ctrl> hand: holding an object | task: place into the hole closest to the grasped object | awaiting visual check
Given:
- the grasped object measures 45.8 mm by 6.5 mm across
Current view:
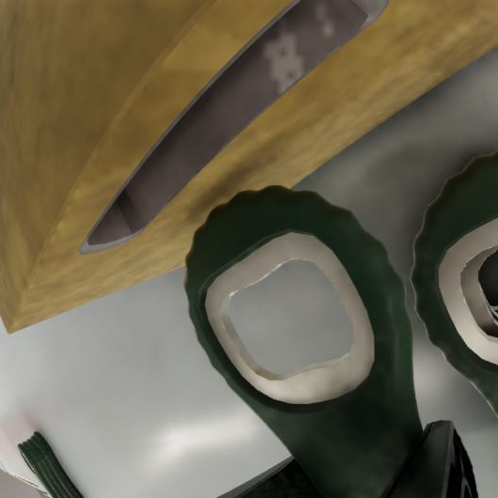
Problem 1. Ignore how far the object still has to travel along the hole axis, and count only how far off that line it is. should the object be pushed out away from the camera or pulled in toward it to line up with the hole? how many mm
pulled in toward the camera, 21.9 mm
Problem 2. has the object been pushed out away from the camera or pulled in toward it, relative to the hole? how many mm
pushed out away from the camera, 21.9 mm
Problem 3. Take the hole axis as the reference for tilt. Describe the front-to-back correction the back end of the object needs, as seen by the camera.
Leaning away from the camera
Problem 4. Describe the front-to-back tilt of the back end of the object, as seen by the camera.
Leaning toward the camera
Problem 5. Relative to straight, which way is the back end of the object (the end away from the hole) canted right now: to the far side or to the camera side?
Camera side
